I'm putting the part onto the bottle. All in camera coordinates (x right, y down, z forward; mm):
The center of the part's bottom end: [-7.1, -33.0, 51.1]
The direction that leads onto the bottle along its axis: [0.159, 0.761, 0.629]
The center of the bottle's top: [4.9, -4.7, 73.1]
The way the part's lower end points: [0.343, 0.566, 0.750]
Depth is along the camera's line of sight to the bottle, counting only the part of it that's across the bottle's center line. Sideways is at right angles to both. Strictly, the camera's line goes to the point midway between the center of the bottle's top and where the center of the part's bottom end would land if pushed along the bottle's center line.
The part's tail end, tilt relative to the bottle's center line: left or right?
left
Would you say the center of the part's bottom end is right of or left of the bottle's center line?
left
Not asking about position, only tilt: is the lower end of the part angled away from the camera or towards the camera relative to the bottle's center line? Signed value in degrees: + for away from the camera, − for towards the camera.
12
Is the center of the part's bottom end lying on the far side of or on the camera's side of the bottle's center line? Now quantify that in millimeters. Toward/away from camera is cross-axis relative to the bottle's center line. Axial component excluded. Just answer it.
1.7 mm to the far side
